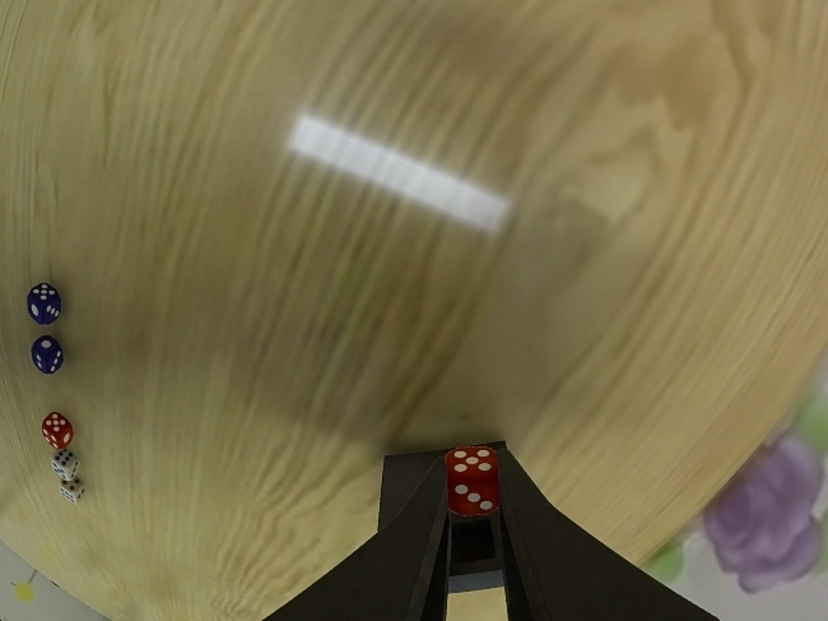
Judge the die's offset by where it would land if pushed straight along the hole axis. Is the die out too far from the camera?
Yes
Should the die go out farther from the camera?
No
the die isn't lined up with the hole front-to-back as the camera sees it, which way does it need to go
forward, toward the camera
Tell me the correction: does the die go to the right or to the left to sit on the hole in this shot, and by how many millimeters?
To the left, 4.0 millimeters
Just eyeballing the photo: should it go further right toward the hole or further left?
It should go further left.
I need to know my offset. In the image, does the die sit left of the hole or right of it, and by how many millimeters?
Right of it, 4.0 mm
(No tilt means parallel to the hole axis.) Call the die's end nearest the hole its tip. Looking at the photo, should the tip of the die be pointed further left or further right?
It should be pointed further right.
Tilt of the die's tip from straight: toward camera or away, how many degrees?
Toward, 10°
